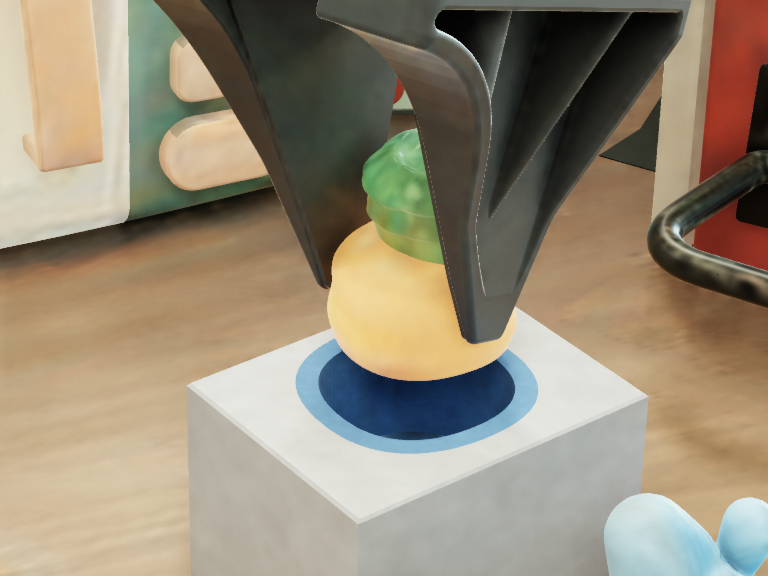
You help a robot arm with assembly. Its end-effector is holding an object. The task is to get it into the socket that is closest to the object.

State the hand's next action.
Shift the object 9.3 mm closer to the camera. Then slide it straight in.
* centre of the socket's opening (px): (416, 384)
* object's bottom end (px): (419, 335)
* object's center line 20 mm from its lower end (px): (424, 251)
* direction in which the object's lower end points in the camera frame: [-0.04, 0.86, 0.51]
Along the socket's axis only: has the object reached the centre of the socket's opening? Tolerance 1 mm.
no
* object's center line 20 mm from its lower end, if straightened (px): (422, 252)
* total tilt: 2°
